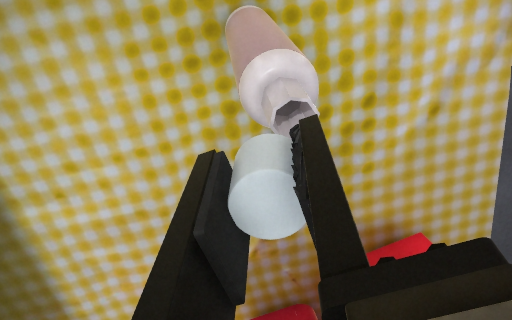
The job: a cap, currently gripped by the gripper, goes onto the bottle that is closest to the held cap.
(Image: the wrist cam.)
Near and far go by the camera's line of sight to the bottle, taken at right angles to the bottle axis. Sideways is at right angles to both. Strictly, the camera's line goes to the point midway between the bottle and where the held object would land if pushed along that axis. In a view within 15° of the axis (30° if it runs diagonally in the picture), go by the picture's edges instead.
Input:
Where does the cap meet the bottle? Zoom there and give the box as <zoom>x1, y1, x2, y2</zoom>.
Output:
<zoom>150, 90, 370, 310</zoom>
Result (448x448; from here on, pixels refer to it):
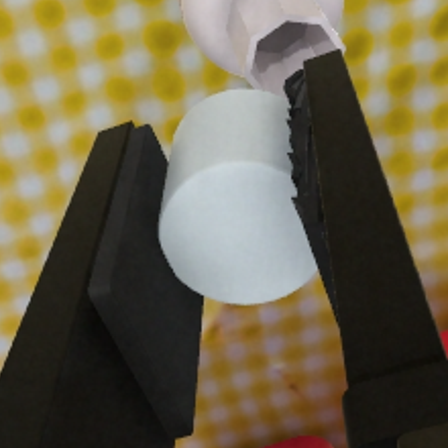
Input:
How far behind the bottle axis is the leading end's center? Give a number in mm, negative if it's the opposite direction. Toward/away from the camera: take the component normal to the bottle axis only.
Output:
+1.5
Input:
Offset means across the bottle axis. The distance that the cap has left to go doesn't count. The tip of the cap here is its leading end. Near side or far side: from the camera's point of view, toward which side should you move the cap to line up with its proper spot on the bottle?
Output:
Near side
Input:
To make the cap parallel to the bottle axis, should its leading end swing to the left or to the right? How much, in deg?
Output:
left, 7.8°
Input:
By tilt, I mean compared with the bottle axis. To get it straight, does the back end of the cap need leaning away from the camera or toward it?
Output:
Away from the camera
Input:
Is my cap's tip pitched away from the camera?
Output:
Yes.
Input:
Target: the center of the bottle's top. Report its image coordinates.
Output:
(294, 61)
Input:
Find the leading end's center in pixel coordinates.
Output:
(244, 154)
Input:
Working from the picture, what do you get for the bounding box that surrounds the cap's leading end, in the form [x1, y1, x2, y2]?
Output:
[171, 87, 318, 217]
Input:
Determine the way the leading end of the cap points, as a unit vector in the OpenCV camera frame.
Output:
[0.03, -0.47, 0.88]
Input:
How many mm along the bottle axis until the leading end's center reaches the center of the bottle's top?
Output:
22.2 mm
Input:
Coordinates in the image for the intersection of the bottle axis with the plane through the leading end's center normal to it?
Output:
(322, 116)
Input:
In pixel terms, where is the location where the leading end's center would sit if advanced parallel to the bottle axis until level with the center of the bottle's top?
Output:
(226, 95)
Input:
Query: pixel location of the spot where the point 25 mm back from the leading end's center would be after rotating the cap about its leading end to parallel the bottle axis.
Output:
(271, 242)
